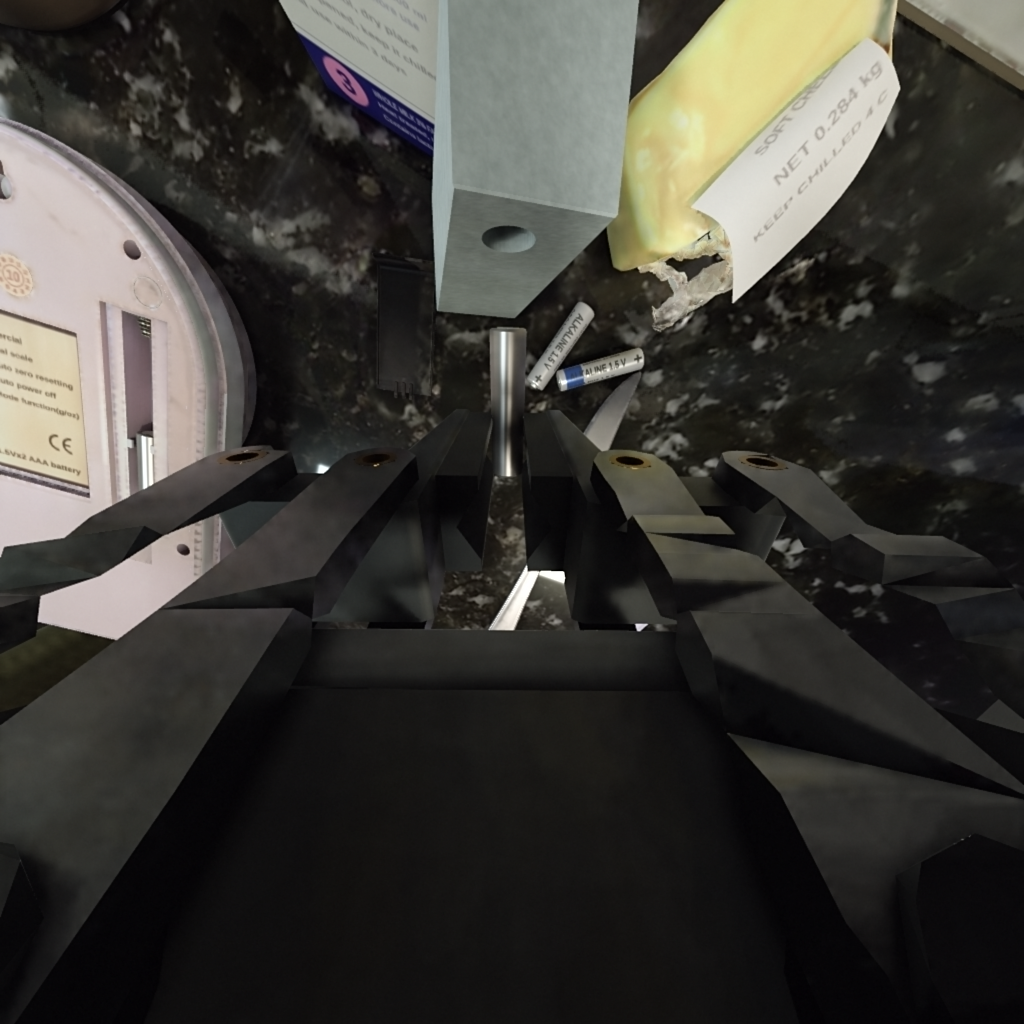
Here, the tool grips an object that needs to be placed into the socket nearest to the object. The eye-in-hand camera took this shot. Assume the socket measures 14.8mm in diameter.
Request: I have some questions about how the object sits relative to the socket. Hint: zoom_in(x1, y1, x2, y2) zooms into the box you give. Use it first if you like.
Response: zoom_in(280, 70, 670, 460)
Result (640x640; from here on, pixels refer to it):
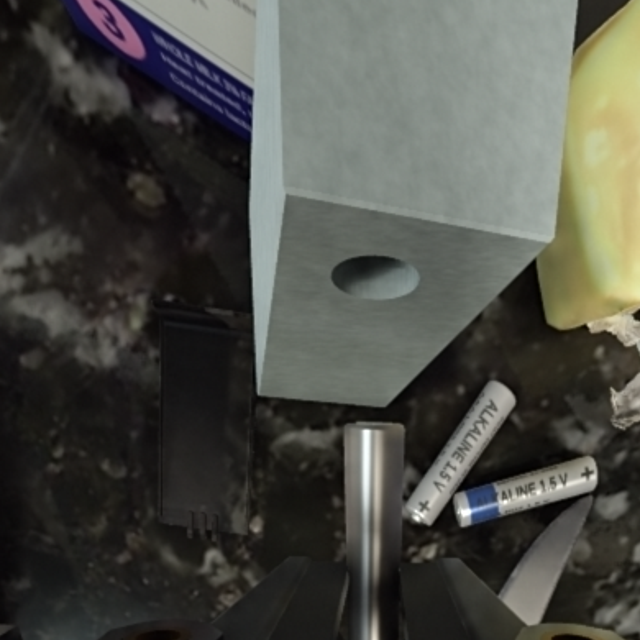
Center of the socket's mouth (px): [375, 279]
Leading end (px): [374, 422]
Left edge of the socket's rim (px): [330, 277]
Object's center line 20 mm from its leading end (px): [373, 545]
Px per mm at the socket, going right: 6.0
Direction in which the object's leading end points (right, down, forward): [0.01, -0.86, -0.50]
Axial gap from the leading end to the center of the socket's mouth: 23 mm
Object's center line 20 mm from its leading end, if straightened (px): [372, 547]
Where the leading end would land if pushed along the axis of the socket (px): [376, 257]

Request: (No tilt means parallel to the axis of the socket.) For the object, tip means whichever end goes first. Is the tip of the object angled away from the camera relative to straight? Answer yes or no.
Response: no

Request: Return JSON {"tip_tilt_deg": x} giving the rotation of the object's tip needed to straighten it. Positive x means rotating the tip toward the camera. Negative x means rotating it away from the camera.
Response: {"tip_tilt_deg": -12}

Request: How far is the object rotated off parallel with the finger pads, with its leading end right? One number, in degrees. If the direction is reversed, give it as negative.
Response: 0

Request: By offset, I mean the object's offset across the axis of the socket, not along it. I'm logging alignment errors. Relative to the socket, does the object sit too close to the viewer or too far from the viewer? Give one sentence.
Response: It sits too close to the viewer.

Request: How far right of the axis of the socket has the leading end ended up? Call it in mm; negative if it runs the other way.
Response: 0
